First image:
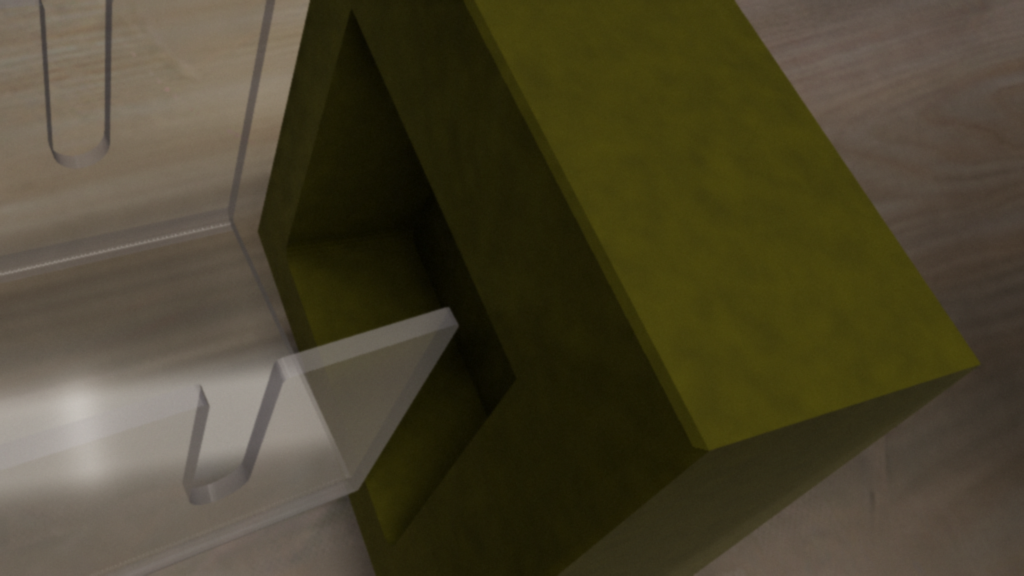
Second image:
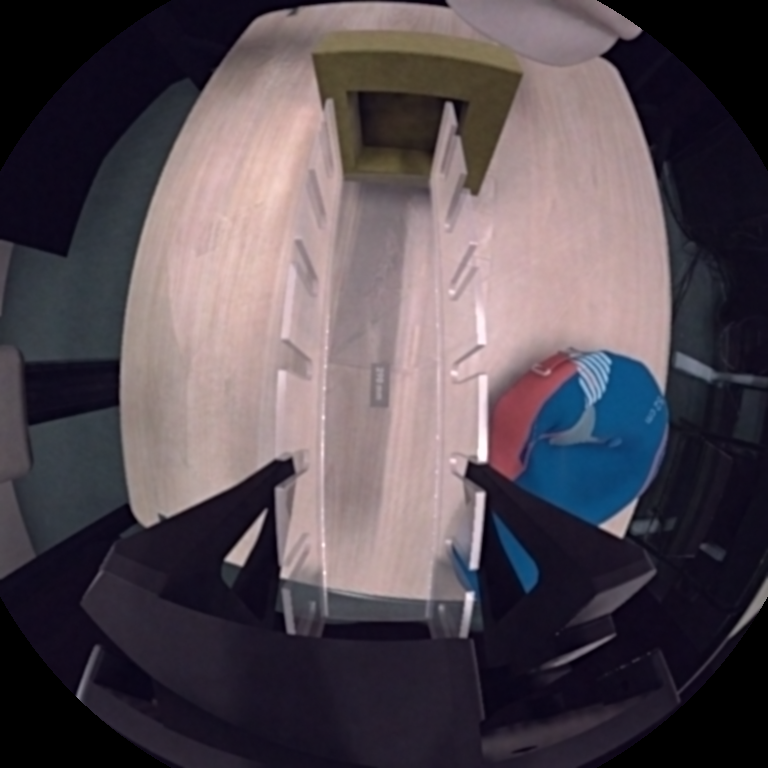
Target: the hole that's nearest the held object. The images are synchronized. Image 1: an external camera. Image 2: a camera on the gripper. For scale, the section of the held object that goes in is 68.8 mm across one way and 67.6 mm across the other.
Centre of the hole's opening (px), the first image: [372, 300]
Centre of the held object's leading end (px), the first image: [317, 257]
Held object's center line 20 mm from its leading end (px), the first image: [205, 286]
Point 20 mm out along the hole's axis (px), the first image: [259, 321]
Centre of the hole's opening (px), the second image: [405, 136]
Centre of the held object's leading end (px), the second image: [387, 140]
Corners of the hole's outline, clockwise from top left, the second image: [345, 90], [469, 101], [450, 179], [355, 170]
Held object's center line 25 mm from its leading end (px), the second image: [387, 164]
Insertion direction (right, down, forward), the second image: [0.13, -0.98, 0.12]
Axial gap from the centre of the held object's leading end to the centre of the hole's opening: 0.0070 m
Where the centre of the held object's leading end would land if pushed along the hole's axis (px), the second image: [389, 134]
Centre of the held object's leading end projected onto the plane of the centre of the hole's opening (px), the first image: [354, 251]

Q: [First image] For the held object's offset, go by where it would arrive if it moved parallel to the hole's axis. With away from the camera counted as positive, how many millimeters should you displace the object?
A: -4.5 mm

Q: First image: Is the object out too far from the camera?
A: Yes

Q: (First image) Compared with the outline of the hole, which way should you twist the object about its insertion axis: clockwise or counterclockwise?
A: Twist it counterclockwise.

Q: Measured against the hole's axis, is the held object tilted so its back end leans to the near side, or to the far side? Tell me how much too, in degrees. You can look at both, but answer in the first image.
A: 2° to the near side

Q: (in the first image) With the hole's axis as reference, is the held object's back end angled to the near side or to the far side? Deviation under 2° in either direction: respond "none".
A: Near side

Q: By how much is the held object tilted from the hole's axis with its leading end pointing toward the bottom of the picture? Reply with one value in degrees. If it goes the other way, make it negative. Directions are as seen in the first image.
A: -5

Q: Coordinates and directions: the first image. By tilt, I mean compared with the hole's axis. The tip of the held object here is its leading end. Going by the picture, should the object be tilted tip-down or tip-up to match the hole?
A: tip-down

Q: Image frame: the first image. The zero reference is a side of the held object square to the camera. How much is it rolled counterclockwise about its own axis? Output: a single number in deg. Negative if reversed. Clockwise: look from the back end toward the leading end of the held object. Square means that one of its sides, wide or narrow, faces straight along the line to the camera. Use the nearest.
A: 28
